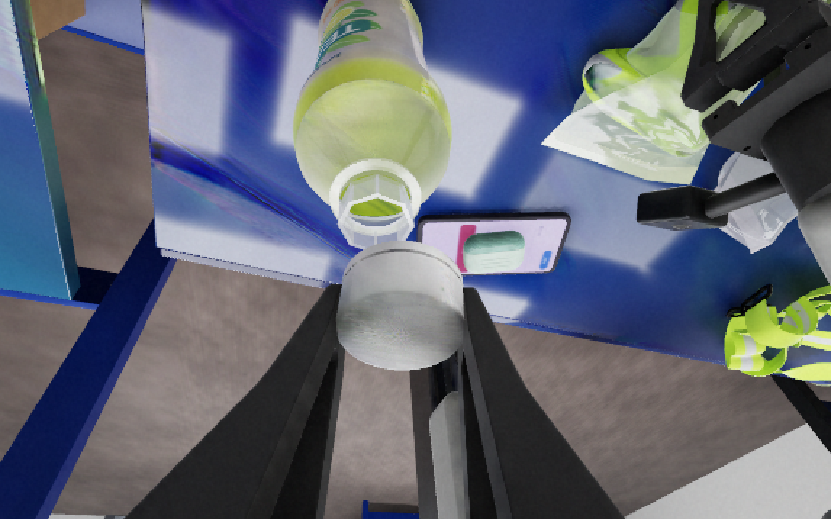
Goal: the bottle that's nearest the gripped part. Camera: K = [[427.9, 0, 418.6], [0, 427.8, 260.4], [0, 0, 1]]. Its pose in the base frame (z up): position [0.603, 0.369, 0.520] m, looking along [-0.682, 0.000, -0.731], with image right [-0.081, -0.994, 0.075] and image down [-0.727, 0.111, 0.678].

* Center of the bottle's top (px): (375, 225)
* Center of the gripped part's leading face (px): (402, 286)
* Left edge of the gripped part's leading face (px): (342, 284)
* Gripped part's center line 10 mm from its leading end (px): (401, 316)
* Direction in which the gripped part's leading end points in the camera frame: [0.00, -0.68, 0.73]

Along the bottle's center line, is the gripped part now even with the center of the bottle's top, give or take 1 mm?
No
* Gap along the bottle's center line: 33.9 mm
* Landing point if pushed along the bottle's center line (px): (397, 208)

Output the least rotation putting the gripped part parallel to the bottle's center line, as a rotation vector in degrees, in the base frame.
[5, 0, 0]

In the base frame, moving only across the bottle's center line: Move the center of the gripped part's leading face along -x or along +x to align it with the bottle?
-x

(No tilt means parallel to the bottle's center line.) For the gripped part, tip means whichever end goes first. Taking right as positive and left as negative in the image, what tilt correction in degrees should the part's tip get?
-5°

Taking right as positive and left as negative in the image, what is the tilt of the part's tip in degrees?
5°

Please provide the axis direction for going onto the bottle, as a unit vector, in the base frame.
[0.00, 0.00, -1.00]

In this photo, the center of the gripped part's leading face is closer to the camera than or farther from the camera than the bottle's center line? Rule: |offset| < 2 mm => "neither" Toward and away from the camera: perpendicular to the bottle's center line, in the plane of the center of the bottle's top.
Closer

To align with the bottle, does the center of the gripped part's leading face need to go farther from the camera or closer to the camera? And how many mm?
6.3 mm farther

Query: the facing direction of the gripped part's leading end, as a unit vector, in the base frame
[0.00, -0.08, -1.00]
